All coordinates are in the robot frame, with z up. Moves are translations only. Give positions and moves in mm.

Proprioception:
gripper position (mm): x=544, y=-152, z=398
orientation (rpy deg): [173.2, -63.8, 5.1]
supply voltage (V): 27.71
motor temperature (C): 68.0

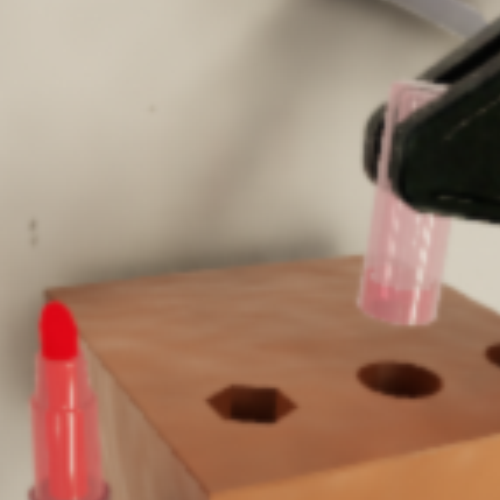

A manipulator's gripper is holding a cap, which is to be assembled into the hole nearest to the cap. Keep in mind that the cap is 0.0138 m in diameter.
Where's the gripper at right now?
x=544, y=-152, z=398
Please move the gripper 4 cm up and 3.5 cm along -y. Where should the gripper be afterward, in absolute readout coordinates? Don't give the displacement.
x=544, y=-187, z=438
